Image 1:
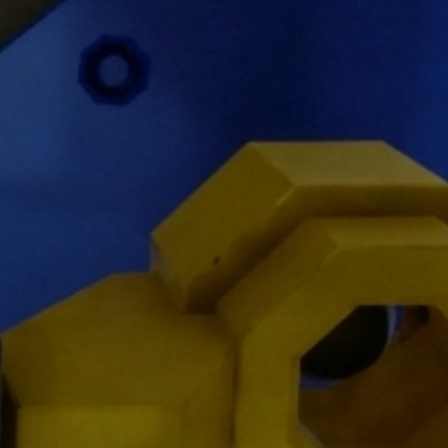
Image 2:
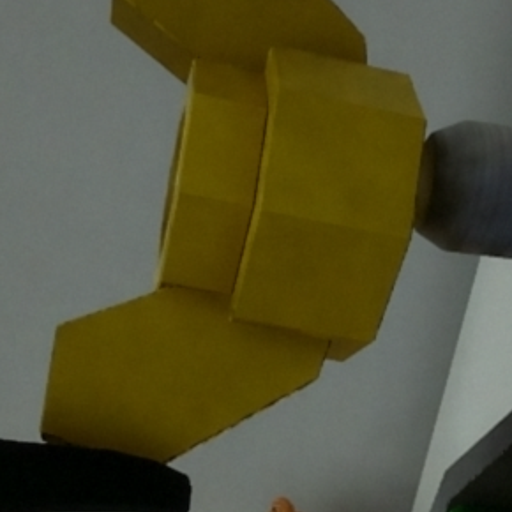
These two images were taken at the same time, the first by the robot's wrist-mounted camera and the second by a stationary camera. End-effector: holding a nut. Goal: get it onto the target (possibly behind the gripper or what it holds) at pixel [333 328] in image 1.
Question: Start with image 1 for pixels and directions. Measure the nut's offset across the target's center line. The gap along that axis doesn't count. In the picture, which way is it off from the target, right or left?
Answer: left
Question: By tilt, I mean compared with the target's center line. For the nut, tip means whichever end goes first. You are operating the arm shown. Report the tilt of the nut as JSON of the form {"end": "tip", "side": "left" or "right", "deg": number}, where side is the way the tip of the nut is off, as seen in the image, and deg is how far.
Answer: {"end": "tip", "side": "left", "deg": 2}
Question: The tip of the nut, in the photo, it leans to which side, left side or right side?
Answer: left
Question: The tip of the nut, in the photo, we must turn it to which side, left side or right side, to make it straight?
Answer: right
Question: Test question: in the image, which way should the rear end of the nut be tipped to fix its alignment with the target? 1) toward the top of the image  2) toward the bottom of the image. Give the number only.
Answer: 1
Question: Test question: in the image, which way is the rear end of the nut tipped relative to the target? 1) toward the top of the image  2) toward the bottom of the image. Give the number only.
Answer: 2
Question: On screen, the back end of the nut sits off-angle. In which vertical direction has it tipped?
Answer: Down
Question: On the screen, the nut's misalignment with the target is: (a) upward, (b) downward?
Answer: (a) upward
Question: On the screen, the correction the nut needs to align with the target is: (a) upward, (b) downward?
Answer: (b) downward
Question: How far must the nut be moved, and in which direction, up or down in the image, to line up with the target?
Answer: 5.0 mm down
